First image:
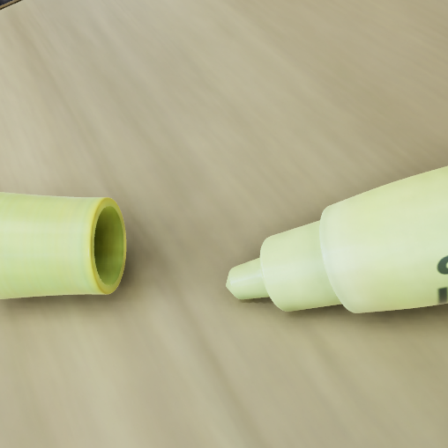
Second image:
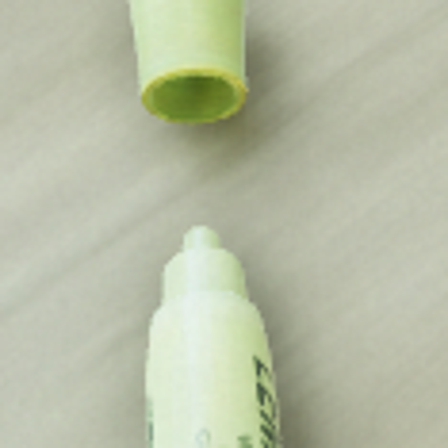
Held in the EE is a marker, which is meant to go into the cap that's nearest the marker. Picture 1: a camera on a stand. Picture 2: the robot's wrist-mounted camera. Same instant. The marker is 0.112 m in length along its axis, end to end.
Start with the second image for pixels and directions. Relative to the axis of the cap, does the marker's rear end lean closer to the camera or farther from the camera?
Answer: Closer
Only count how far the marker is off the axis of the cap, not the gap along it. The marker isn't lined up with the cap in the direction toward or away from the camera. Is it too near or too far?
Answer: Too far
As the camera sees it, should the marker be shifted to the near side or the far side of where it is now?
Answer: the near side
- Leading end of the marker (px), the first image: [225, 286]
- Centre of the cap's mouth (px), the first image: [109, 245]
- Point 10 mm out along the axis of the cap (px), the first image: [169, 245]
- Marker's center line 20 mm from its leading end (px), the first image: [349, 257]
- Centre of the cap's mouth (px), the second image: [194, 98]
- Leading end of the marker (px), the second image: [200, 229]
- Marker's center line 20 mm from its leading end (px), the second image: [207, 330]
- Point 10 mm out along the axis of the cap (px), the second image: [197, 158]
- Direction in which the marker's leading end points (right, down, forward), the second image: [-0.07, -0.80, 0.59]
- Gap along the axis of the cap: 17.4 mm
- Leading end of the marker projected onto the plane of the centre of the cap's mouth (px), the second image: [194, 127]
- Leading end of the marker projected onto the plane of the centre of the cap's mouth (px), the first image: [122, 283]
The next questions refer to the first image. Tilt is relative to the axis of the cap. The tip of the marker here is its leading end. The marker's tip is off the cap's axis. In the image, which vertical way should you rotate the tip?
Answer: Up
